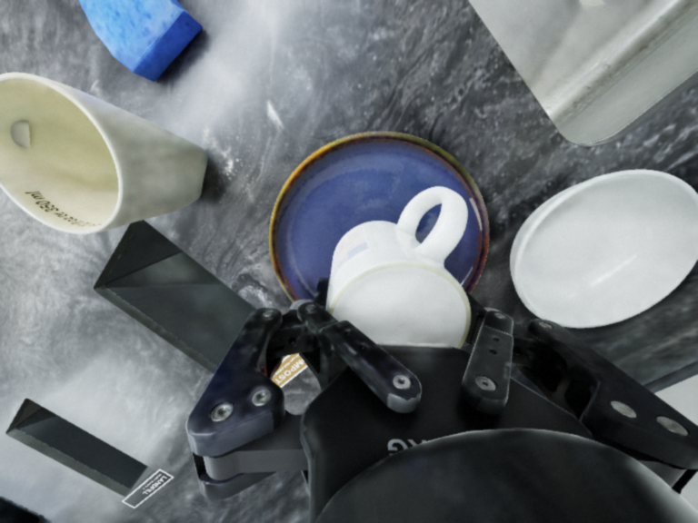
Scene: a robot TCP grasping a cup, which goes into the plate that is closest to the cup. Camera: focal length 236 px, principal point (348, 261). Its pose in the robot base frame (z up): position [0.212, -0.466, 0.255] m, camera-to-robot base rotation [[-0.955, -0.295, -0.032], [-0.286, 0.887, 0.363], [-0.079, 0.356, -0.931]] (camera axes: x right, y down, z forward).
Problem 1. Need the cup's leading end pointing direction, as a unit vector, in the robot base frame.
[0.10, 0.02, -1.00]
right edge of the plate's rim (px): (485, 245)

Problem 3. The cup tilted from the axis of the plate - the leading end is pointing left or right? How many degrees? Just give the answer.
left, 5°
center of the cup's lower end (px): (376, 263)
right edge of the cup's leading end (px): (420, 259)

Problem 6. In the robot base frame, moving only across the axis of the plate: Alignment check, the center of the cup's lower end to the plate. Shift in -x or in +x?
+x
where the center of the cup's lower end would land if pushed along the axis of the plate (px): (375, 255)
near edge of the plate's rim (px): (365, 136)
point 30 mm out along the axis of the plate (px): (375, 264)

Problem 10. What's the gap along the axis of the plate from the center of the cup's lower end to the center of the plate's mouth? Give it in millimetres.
Can't tell exactly from this far: about 5 to 30 mm. A closer look would help.
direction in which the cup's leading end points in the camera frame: [-0.02, -0.37, 0.93]
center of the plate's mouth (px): (374, 253)
